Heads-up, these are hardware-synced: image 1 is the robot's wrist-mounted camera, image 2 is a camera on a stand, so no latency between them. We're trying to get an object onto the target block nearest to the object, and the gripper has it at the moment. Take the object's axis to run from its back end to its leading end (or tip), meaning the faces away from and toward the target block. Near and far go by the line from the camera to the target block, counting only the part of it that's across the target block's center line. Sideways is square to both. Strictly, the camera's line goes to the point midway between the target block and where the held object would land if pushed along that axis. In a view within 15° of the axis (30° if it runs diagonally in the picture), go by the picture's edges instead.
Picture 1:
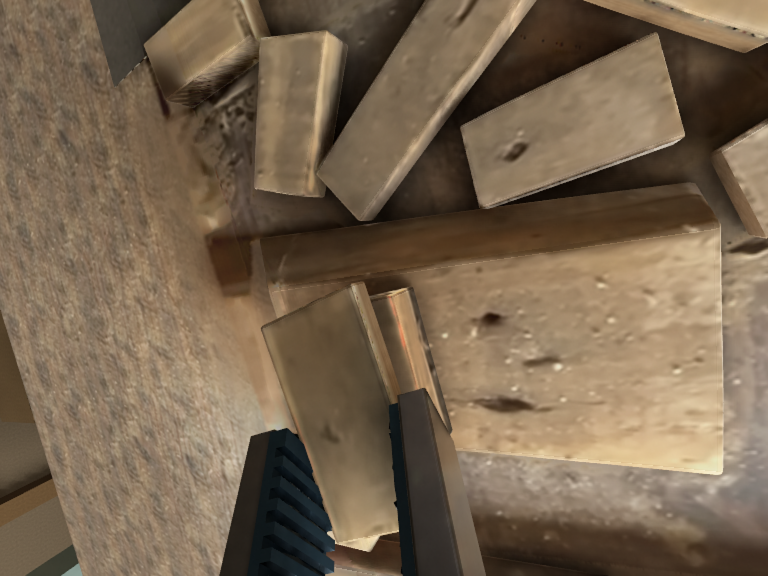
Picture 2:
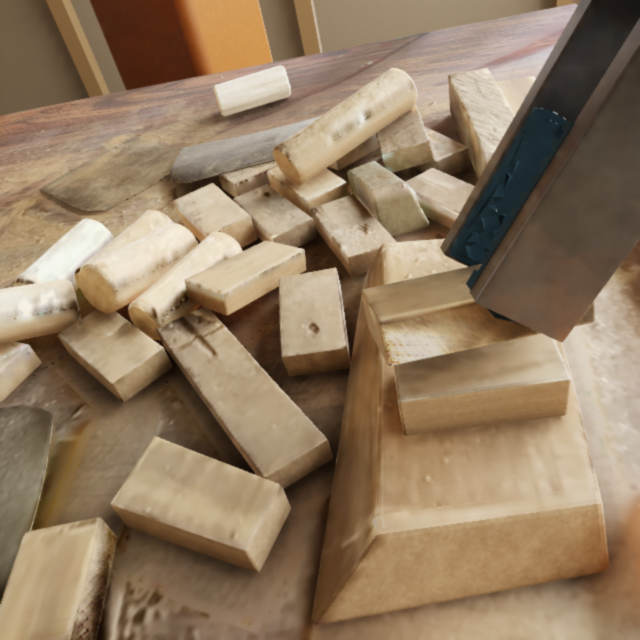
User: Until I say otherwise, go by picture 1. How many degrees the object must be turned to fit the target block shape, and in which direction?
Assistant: 3.7° clockwise
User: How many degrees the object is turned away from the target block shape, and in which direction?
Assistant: 3.7° counterclockwise
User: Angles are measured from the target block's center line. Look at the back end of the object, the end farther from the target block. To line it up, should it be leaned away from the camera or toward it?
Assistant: Away
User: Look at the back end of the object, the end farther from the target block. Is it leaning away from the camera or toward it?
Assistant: Toward it
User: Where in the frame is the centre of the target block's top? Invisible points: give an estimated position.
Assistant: [373, 381]
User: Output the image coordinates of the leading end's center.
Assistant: [356, 399]
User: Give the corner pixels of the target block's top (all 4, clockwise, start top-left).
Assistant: [314, 310], [392, 291], [438, 458], [357, 461]
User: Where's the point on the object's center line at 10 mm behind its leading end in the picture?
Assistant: [345, 414]
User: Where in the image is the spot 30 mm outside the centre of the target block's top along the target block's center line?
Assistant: [307, 437]
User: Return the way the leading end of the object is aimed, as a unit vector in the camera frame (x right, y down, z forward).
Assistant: [0.17, -0.07, 0.98]
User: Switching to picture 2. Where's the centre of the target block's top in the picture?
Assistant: [474, 357]
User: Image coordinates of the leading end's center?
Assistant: [474, 327]
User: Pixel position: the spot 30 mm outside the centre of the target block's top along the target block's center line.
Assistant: [471, 269]
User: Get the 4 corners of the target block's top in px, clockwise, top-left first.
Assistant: [387, 338], [544, 314], [574, 379], [397, 403]
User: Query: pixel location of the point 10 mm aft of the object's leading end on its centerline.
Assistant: [469, 292]
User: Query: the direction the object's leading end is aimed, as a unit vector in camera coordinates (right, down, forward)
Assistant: [0.22, 0.89, 0.41]
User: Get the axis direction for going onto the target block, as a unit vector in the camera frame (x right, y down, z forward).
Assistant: [0.19, 0.73, 0.65]
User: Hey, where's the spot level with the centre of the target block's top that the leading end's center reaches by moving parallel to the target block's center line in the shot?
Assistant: [475, 355]
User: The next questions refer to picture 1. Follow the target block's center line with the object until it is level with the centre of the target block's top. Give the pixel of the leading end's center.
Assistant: [375, 383]
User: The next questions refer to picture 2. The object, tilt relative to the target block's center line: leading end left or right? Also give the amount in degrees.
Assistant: 4.7 degrees right
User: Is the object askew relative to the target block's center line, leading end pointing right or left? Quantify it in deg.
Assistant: 4.7 degrees right
